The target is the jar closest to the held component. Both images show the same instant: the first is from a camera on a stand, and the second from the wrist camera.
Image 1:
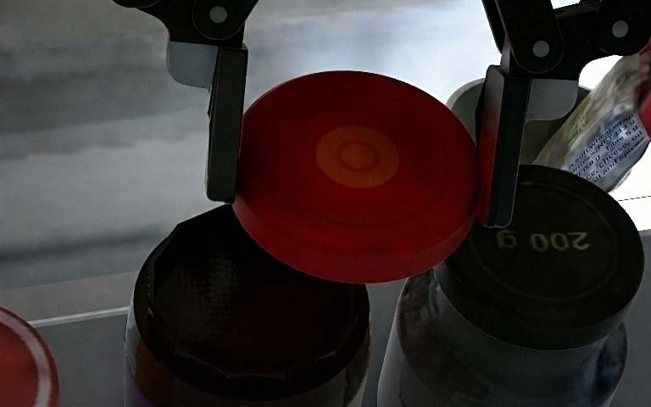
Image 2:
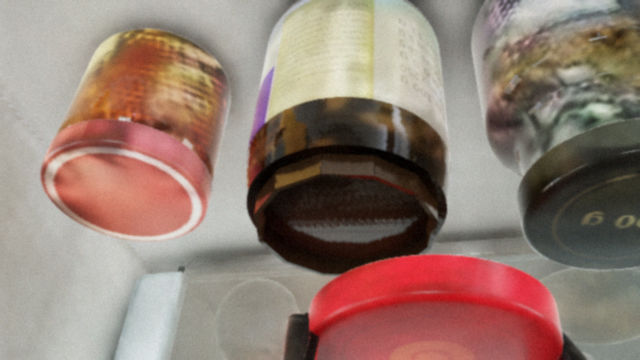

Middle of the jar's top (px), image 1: [253, 285]
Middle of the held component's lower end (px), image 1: [352, 185]
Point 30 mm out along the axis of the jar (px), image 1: [262, 213]
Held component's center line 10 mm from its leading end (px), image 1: [357, 158]
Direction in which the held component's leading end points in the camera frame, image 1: [-0.10, 0.65, 0.75]
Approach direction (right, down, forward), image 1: [-0.11, 0.64, 0.76]
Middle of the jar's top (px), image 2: [344, 231]
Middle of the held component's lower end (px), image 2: [429, 319]
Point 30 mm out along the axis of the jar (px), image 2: [341, 320]
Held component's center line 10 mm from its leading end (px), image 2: [431, 355]
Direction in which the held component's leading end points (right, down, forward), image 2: [0.06, -0.77, 0.64]
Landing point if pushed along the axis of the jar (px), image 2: [422, 219]
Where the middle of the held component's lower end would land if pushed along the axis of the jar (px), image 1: [338, 262]
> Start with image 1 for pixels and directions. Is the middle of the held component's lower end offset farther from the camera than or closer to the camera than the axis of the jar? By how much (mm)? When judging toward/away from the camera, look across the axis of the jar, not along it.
Farther, 11.8 mm
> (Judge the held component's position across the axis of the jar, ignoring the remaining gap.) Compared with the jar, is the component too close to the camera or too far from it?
Too far
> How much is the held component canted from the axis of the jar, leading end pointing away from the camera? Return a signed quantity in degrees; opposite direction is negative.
-1
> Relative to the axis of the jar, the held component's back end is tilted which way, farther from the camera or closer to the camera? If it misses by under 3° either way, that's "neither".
neither
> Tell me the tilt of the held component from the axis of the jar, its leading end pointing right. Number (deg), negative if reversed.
0
